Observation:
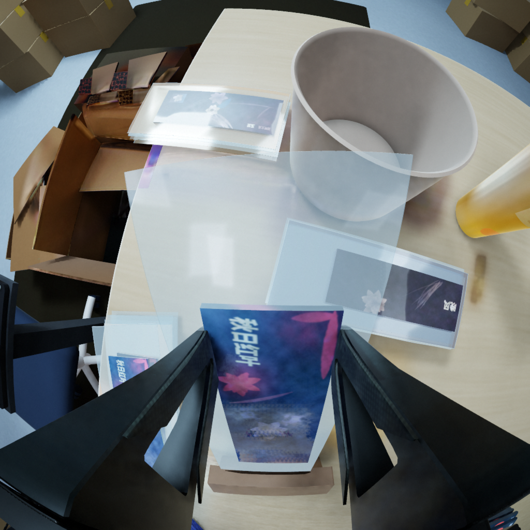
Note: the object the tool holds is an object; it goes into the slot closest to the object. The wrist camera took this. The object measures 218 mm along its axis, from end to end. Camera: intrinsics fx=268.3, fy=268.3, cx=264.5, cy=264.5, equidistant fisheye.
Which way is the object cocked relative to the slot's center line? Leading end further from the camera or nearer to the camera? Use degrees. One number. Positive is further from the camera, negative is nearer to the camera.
0
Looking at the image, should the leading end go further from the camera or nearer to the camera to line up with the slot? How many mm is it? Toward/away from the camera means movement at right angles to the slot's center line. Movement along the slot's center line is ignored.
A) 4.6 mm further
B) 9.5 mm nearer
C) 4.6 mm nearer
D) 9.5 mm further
A
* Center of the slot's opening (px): (267, 472)
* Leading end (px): (265, 471)
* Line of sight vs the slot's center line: 18°
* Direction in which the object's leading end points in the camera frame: [0.00, 0.88, 0.48]
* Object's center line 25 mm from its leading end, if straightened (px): (265, 461)
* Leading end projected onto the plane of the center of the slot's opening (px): (265, 477)
